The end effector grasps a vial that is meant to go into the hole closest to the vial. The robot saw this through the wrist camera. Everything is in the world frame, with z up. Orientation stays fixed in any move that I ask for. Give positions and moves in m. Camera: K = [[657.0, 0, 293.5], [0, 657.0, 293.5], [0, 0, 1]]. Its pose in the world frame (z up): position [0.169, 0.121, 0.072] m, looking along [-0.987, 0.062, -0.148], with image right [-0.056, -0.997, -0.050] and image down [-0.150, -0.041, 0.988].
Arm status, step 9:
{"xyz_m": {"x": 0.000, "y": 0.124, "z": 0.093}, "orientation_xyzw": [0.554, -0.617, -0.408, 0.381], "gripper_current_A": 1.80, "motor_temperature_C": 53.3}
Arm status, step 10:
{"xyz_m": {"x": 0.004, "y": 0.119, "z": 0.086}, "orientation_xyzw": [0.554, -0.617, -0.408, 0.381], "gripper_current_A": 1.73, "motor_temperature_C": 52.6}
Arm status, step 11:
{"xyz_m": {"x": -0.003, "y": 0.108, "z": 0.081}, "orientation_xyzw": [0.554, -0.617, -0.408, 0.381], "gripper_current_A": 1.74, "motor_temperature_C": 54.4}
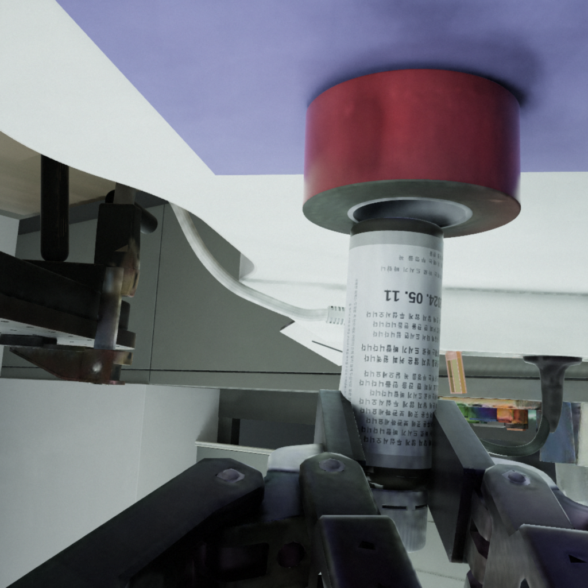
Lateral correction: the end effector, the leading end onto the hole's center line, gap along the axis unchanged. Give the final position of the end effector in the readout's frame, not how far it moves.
{"x": 0.006, "y": 0.106, "z": 0.081}

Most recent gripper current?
1.74 A
